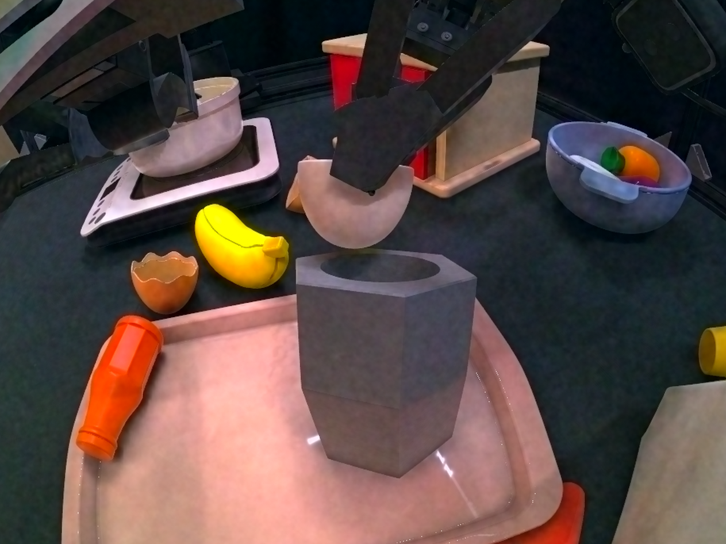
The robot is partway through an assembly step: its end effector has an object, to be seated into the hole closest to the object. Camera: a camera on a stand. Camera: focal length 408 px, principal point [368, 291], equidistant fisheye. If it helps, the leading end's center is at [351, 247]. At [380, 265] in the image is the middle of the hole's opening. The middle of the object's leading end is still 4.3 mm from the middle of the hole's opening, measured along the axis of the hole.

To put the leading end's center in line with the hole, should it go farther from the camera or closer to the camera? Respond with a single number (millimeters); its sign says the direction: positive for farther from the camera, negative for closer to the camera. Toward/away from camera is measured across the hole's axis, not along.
-8
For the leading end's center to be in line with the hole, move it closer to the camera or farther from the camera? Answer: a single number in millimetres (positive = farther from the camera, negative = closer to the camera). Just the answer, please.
-8
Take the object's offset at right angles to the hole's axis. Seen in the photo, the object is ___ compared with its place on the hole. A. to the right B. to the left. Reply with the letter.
B
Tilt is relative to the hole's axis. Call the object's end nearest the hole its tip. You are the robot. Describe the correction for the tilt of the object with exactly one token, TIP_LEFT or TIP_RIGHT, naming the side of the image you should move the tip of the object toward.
TIP_RIGHT
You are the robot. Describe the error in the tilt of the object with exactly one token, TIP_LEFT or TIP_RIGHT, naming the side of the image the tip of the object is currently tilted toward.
TIP_LEFT
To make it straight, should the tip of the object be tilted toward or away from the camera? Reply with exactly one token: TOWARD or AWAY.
AWAY
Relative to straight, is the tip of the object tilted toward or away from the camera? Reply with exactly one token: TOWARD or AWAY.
TOWARD
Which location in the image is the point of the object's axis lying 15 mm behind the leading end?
[353, 204]
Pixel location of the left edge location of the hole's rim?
[320, 265]
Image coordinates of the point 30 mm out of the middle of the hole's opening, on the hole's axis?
[382, 174]
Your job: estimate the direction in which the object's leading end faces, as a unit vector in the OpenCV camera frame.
[-0.07, 0.97, 0.25]
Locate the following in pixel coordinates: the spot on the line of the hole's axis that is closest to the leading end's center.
[380, 253]
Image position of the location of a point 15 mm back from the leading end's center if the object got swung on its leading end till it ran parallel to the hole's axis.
[351, 204]
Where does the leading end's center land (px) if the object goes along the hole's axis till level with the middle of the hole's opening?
[351, 259]
